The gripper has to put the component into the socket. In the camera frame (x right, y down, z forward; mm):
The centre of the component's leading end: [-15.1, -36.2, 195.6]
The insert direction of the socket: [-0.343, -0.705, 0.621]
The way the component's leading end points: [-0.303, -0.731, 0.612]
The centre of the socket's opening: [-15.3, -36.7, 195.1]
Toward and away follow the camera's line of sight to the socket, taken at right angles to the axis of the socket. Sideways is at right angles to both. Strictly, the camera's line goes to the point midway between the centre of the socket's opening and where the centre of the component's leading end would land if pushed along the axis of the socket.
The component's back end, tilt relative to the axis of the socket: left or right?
left

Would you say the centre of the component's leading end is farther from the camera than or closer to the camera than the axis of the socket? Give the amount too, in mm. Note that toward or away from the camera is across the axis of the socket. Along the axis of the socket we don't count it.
0.7 mm farther

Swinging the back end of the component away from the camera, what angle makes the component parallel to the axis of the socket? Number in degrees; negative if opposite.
-1
